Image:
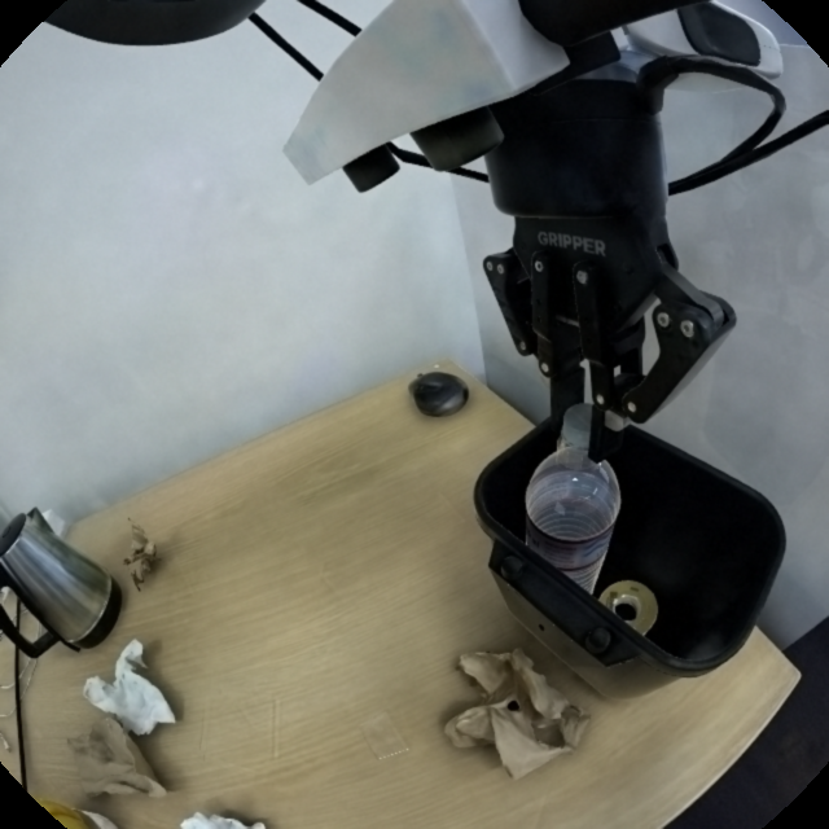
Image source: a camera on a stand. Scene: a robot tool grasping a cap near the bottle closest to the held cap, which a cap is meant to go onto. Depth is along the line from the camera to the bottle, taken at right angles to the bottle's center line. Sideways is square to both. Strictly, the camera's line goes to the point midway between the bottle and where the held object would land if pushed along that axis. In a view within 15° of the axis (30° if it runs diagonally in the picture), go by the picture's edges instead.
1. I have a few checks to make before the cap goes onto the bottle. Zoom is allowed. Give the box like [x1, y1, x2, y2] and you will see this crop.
[520, 360, 650, 490]
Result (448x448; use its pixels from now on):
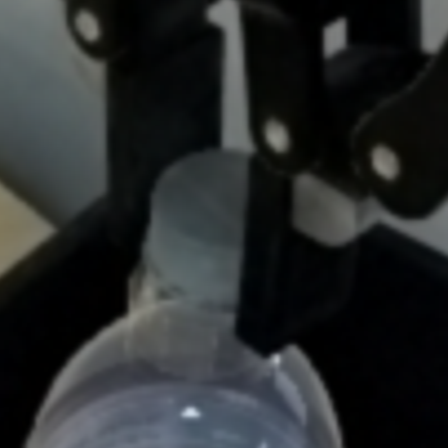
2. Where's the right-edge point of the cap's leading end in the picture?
[313, 261]
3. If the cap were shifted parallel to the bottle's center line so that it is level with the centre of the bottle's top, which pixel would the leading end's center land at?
[227, 267]
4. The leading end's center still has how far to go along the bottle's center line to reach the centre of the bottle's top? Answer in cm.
0.29 cm
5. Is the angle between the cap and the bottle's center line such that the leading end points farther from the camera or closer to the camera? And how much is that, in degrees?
Closer, 0.4 degrees
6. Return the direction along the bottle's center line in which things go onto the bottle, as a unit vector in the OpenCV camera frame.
[0.22, 0.79, 0.57]
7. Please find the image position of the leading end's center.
[228, 254]
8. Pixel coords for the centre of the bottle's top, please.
[204, 286]
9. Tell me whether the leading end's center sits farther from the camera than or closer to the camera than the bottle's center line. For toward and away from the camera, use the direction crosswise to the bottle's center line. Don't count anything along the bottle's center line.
Farther
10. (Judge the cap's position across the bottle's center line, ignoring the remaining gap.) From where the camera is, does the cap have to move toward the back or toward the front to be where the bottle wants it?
front
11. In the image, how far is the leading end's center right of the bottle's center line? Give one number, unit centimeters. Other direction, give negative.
0.37
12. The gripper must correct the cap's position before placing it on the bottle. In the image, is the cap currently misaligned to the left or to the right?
To the right
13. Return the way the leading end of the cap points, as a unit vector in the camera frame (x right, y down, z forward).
[0.21, 0.79, 0.57]
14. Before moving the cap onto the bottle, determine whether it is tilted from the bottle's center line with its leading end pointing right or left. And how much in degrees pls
Left, 0.1 degrees
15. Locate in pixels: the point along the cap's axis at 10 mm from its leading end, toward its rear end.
[232, 206]
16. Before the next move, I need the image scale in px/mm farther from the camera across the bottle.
4.1
